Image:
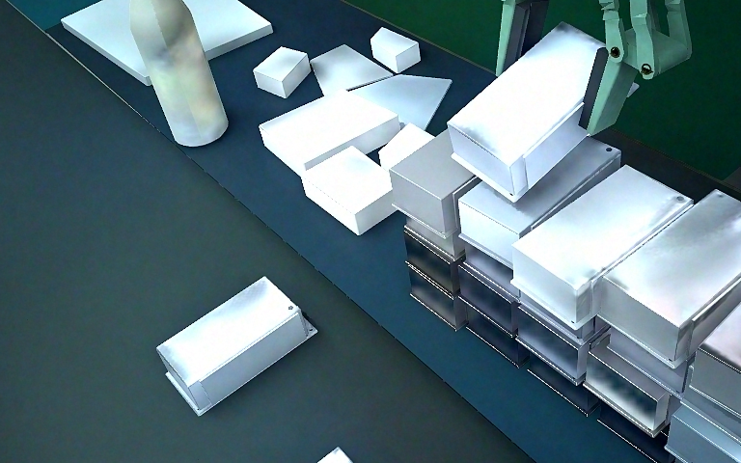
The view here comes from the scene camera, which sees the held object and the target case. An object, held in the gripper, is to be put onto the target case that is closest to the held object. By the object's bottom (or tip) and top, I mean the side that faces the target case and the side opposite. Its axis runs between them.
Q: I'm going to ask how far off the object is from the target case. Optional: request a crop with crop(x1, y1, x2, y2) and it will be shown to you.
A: crop(350, 0, 670, 320)
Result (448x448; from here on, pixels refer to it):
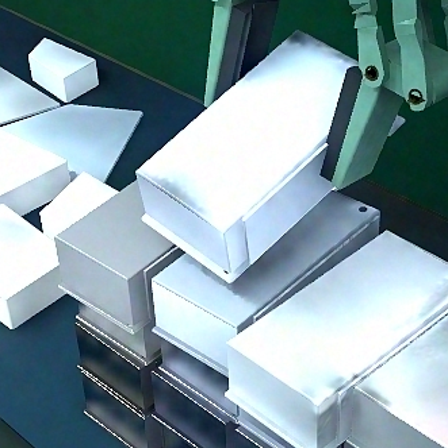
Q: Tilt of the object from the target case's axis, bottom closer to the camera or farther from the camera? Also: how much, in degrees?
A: Farther, 15 degrees
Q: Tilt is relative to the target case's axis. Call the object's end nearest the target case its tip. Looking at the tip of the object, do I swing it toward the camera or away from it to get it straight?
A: Toward
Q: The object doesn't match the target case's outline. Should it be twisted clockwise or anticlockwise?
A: anticlockwise
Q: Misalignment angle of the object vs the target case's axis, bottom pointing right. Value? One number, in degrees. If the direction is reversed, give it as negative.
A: 3
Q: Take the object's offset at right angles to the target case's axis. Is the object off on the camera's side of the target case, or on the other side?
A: the other side
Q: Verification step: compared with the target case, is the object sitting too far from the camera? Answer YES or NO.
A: YES
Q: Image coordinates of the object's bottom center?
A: (272, 170)
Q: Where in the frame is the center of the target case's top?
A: (269, 244)
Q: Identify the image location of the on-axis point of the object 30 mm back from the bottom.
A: (268, 124)
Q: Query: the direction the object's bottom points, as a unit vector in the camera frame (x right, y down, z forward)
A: [0.24, 0.52, 0.82]
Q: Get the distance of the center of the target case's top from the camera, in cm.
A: 52.2 cm
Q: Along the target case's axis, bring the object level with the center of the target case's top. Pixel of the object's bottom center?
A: (273, 234)
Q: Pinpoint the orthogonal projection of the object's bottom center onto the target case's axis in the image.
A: (268, 180)
